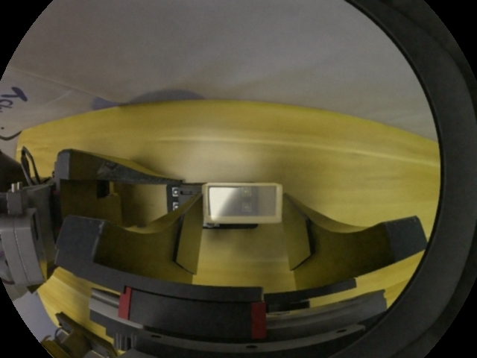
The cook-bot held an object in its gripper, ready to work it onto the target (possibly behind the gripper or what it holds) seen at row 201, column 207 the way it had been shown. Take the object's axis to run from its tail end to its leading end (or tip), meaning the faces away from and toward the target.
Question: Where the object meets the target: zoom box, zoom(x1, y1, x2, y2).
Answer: zoom(130, 120, 320, 310)
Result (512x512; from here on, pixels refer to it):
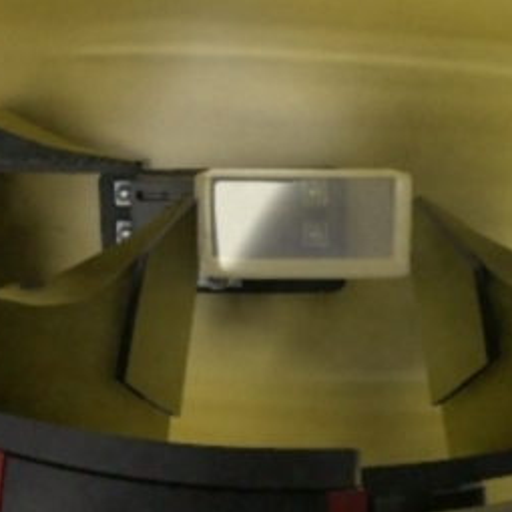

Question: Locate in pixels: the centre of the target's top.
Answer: (210, 218)

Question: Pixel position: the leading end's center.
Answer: (302, 216)

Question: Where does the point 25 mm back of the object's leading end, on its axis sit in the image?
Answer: (303, 227)

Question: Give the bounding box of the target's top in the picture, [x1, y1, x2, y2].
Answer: [127, 177, 297, 257]

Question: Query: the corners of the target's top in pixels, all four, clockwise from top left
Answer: (127, 179), (296, 177), (297, 257), (130, 256)

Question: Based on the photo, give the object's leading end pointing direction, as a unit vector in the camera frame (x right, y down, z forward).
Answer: [0.01, -0.02, 1.00]

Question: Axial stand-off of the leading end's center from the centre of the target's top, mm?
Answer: Unclear when looking along the axis: roughly 0 to 11 mm. A look from the side would help.

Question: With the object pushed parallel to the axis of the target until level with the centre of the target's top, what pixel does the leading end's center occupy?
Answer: (302, 214)

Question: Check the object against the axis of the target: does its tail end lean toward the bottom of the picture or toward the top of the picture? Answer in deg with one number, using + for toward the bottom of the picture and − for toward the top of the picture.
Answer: 0

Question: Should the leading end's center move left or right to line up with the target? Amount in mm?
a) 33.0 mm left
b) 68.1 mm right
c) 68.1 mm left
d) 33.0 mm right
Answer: a

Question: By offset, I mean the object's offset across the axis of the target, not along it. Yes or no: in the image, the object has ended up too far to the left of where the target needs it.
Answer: No
